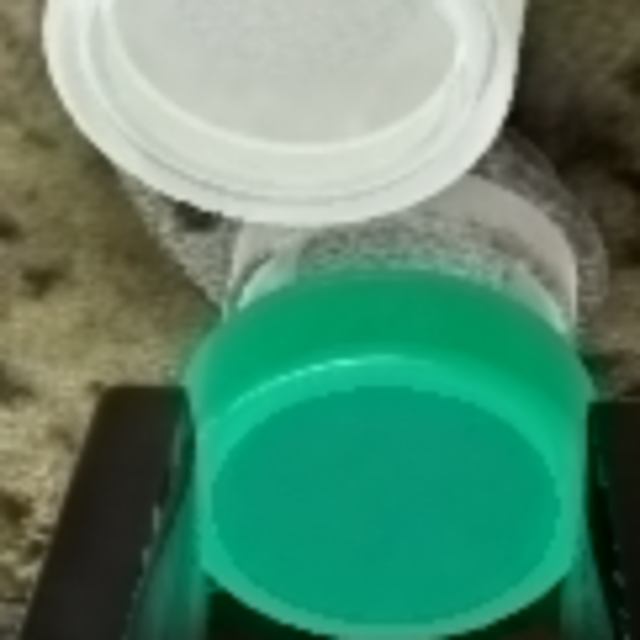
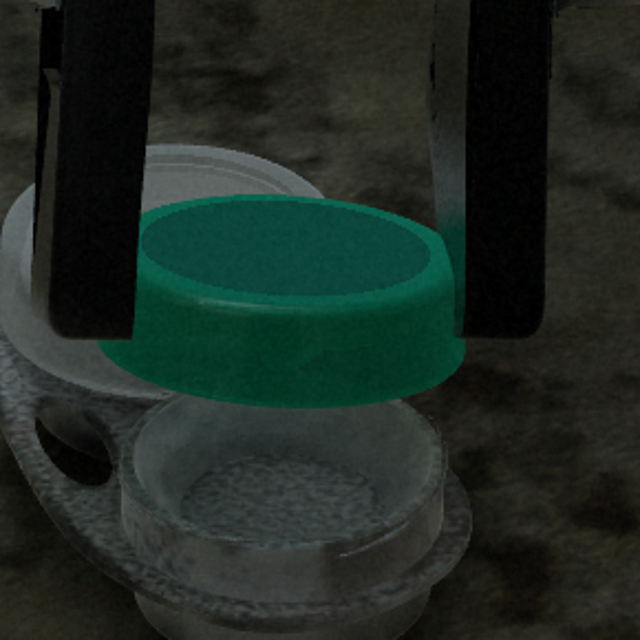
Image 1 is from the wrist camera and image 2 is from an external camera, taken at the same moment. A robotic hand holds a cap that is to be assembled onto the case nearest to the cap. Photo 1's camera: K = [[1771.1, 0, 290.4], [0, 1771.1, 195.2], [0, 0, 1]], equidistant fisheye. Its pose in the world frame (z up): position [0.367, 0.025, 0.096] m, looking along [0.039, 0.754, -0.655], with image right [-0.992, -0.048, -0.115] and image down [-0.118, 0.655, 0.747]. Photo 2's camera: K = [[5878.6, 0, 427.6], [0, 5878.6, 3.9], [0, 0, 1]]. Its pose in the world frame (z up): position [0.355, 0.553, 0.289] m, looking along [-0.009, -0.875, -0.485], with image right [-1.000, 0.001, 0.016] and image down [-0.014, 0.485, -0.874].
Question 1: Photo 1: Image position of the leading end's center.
(386, 429)

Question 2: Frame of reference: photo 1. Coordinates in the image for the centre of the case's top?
(399, 335)

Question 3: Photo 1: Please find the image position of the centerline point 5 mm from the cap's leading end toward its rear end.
(385, 477)

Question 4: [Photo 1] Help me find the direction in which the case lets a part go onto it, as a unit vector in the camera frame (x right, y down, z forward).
[0.11, -0.75, 0.66]

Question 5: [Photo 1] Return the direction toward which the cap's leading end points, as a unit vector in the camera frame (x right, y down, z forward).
[0.06, -0.59, 0.80]

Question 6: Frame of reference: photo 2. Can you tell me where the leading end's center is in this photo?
(279, 344)

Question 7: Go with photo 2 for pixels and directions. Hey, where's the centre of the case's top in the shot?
(282, 455)

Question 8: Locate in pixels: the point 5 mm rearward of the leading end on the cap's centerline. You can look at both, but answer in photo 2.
(283, 288)

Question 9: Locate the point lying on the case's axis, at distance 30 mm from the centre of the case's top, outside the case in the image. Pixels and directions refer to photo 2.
(284, 149)

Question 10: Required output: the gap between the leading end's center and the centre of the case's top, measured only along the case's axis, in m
0.010 m

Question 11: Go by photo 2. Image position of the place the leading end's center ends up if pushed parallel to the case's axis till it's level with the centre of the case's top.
(279, 443)

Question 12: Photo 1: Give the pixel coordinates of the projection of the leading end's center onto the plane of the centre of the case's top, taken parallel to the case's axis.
(397, 321)

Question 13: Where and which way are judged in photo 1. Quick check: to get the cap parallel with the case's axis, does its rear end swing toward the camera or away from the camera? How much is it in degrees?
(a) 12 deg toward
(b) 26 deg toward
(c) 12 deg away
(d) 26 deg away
c

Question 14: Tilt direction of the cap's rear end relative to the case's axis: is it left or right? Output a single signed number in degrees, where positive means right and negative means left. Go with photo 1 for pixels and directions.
3

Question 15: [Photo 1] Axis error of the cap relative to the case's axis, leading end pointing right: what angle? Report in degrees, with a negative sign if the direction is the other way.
-3

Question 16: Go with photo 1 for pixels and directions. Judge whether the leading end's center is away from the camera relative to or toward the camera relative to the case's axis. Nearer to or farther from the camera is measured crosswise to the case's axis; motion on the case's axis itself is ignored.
Toward

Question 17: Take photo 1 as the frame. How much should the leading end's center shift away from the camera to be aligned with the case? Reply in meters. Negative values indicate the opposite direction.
0.002
